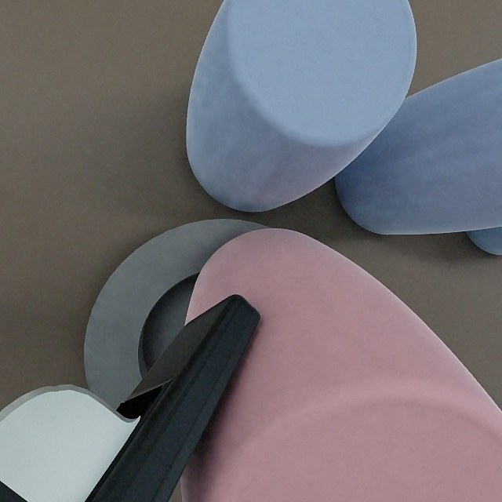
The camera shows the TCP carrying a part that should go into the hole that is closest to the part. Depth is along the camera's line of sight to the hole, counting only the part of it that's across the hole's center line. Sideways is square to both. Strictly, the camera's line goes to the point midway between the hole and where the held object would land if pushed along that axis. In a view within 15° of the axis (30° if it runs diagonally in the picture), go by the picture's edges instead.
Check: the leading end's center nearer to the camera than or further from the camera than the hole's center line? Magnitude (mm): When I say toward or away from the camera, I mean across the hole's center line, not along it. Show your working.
Leading end at [272, 307], hole at [225, 350]
Gap along the axis ≈ 6.6 mm
Pushed straight in, it lands at [268, 304]
Its miss has a component of 19.4 px nearer to the camera
Scale that way ≈ 1.88 px/mm
Offset = 19.4 / 1.88 = 10.3 mm
So: nearer, 10.3 mm
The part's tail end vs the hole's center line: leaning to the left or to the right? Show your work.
Leading end at [272, 307]
50 mm back along its center line: [294, 359]
If it were straight, that would be at [310, 349]
The difference has a component of 19.3 px to the left
At about 3.07 px/mm, that's 19.3 / 3.07 = 6.3 mm
Its tail end leans asin(6.3 / 50) = 7° that way, so its leading end points to the right
So: left
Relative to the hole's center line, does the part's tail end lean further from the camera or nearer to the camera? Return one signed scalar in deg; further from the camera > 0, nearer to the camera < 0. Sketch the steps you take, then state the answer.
If it were straight, the part would be seen about 21° from end-on
It's seen about 21° from end-on
Its tail end leans 21 - 21 = 0°
So: 0
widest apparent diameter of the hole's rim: 170 px
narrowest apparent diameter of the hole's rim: 157 px
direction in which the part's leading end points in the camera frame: [-0.07, -0.15, 0.99]
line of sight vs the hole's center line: 24°
